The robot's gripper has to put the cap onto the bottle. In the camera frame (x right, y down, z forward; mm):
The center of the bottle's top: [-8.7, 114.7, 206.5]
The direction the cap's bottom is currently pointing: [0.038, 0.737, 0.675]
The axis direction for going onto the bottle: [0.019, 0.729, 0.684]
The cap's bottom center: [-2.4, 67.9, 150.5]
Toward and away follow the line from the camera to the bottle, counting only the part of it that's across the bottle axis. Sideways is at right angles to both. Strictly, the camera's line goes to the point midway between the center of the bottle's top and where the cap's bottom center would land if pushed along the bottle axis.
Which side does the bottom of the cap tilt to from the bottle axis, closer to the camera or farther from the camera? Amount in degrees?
1 deg closer
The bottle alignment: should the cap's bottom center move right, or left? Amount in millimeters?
6 mm left
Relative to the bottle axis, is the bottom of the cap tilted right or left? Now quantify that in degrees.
1 deg right
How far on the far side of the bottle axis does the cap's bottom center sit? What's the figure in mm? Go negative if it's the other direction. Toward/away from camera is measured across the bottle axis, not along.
-10
